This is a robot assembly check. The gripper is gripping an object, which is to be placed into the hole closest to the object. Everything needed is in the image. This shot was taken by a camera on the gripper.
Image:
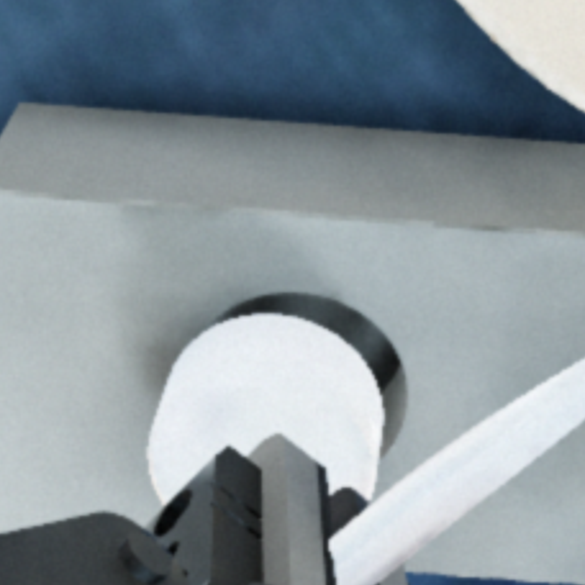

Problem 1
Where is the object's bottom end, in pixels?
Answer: (275, 404)
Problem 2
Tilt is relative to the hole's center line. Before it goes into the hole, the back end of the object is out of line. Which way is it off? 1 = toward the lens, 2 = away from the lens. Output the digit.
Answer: 2
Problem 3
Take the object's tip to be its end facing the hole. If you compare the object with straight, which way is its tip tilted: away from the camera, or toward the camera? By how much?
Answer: Toward the camera, 4 degrees
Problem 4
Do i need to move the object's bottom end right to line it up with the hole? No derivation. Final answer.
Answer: yes
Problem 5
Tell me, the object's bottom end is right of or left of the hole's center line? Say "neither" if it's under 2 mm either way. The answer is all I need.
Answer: left
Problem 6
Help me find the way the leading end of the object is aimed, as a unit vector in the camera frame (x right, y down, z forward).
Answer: [0.11, -0.60, 0.79]
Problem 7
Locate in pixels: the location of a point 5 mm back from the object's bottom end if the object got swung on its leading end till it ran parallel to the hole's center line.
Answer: (273, 421)
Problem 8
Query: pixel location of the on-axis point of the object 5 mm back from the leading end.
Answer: (271, 423)
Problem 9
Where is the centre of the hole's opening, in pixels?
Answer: (293, 396)
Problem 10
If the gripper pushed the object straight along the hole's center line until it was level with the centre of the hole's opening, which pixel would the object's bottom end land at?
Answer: (276, 396)
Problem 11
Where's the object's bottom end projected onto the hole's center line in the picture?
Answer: (293, 404)
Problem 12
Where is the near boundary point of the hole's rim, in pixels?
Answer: (306, 293)
